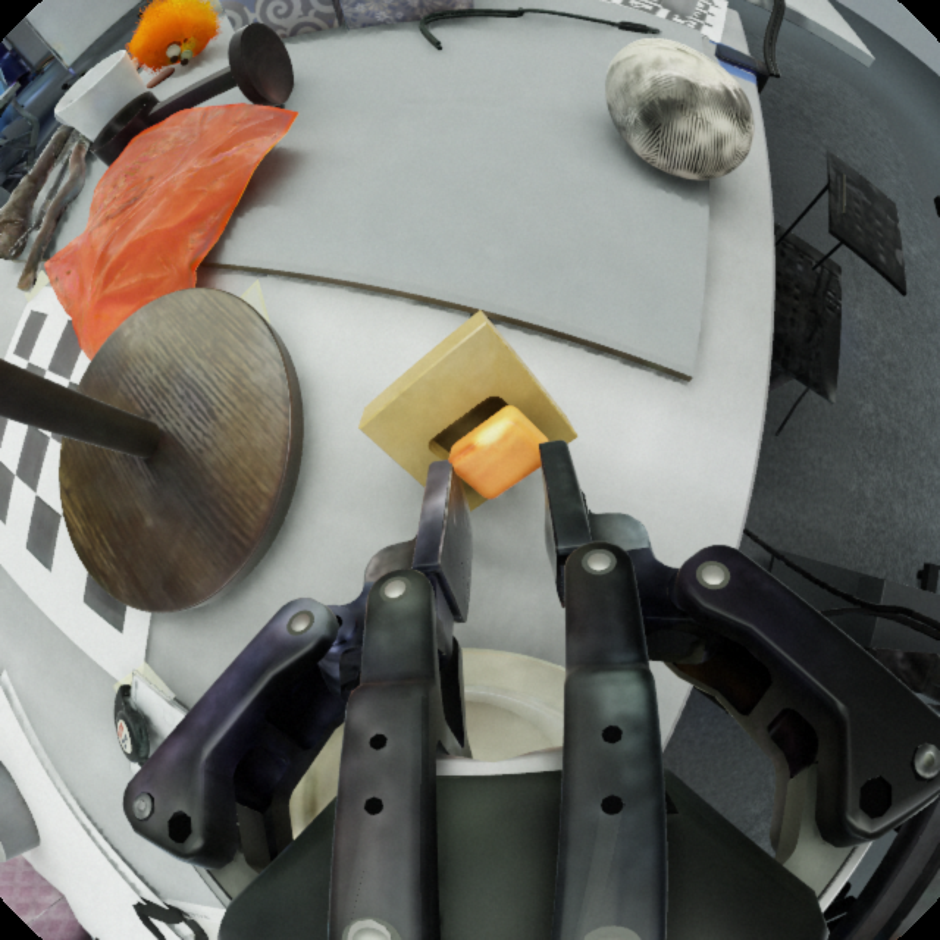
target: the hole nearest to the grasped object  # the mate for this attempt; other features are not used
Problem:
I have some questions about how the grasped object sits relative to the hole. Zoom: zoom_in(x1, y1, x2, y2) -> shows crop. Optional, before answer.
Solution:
zoom_in(420, 320, 650, 550)
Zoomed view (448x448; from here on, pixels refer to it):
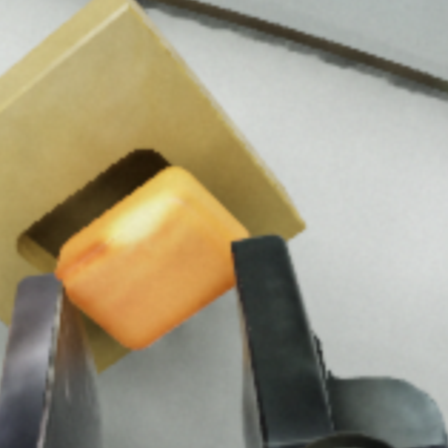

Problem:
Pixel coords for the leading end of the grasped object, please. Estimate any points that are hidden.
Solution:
(153, 239)

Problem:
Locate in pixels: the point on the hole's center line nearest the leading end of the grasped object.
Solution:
(124, 246)

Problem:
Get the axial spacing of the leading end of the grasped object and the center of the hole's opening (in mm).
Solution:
3

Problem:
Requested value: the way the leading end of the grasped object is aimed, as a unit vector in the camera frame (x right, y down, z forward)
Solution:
[0.01, -0.43, 0.90]

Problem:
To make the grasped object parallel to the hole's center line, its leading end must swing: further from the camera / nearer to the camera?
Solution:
Nearer

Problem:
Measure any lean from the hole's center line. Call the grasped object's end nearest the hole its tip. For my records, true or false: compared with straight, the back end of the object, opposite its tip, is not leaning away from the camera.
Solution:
True

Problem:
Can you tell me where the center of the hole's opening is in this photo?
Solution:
(122, 234)

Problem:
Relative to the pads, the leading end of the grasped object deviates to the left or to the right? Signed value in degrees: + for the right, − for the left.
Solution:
-4

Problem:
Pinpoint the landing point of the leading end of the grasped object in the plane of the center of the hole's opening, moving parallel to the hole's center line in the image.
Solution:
(150, 228)
